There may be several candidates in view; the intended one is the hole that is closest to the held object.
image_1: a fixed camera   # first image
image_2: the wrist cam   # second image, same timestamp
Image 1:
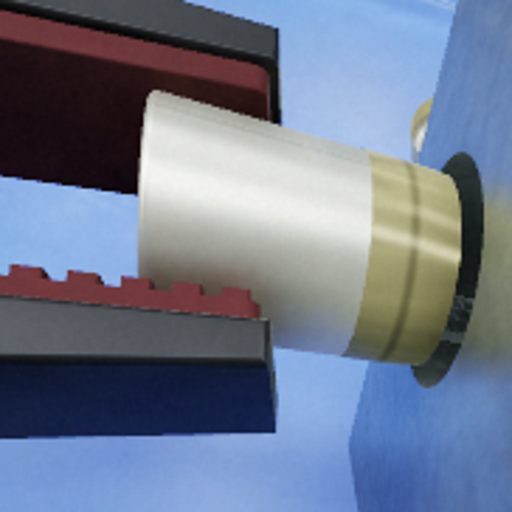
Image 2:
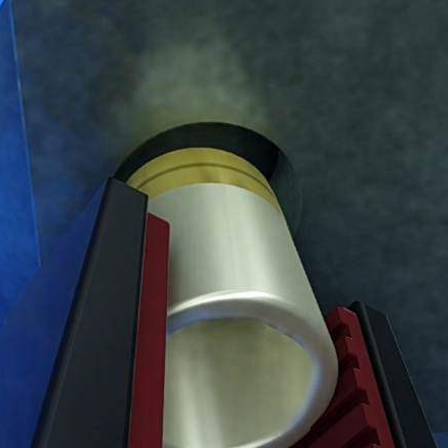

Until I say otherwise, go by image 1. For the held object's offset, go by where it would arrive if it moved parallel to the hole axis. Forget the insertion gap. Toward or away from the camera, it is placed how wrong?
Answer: Too far away from the camera
